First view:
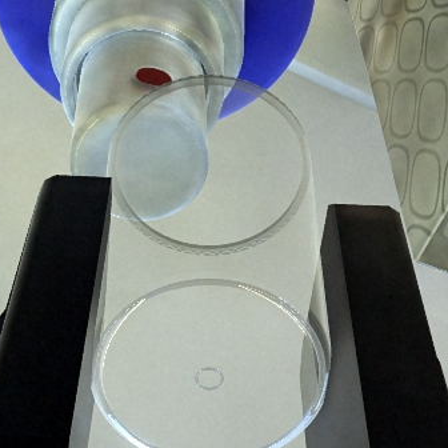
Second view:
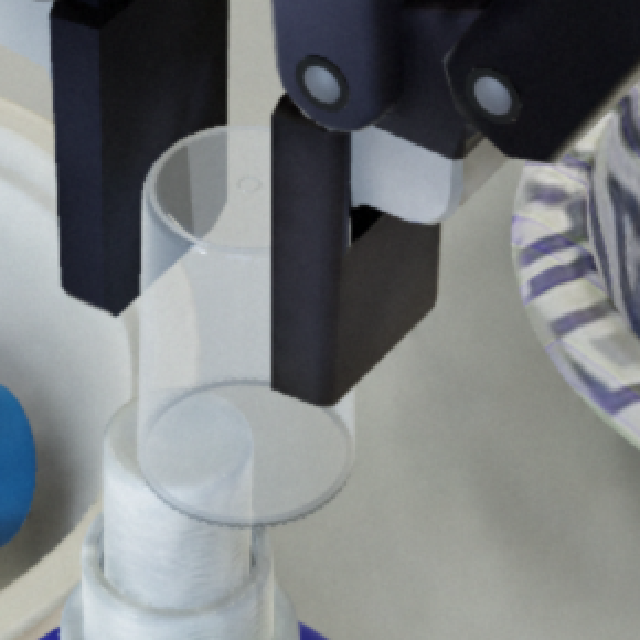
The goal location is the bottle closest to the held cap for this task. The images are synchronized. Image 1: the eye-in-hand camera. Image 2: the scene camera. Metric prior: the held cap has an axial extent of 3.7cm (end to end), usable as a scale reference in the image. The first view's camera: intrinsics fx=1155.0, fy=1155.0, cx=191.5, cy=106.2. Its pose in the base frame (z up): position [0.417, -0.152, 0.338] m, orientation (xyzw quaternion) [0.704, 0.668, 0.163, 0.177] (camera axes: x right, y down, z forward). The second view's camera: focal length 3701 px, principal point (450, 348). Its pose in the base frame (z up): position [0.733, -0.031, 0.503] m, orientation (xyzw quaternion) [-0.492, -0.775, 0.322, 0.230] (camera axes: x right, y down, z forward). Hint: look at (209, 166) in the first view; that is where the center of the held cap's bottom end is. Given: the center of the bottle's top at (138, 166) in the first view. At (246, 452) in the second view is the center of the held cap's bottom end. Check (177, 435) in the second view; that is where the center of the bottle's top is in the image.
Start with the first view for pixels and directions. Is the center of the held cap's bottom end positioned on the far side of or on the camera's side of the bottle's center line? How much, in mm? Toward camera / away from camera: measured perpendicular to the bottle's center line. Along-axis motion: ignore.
camera's side, 0.9 mm

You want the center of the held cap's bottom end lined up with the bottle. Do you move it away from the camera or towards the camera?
away

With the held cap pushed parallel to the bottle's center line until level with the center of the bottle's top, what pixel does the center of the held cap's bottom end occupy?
(209, 162)

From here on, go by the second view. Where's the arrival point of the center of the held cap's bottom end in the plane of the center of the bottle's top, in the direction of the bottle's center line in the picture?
(246, 458)

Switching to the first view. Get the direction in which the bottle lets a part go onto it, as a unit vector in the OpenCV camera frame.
[0.01, -0.47, 0.88]

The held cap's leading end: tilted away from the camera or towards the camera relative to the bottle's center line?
away

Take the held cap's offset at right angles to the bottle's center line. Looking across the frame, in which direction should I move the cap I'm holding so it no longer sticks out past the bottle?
To the left.

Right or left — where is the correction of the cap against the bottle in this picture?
Left

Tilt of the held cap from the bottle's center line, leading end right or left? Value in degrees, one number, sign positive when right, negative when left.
0

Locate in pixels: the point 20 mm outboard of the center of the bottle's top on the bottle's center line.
(128, 269)

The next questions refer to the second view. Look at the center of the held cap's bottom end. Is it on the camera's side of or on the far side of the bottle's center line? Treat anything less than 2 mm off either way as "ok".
camera's side

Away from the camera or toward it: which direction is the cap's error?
Toward the camera.
